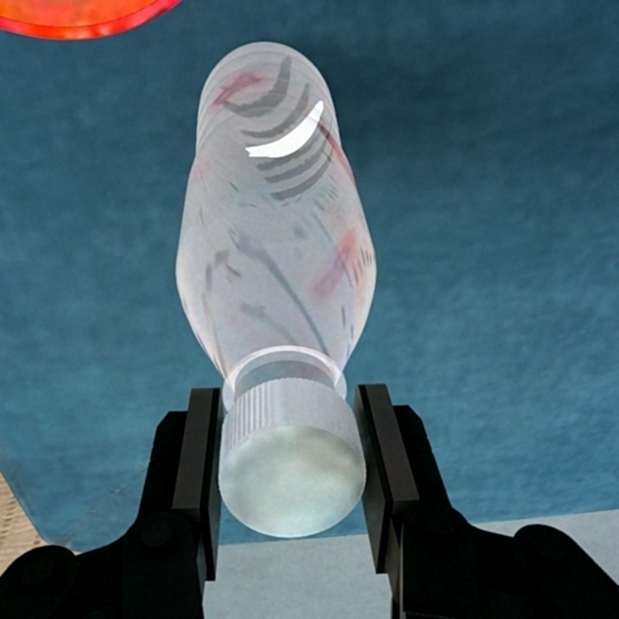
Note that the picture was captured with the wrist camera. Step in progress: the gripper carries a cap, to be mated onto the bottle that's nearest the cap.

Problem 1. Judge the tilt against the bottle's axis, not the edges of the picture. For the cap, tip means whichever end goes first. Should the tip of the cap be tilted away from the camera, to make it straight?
No

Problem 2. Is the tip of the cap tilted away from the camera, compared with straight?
Yes

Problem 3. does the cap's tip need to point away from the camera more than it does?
no
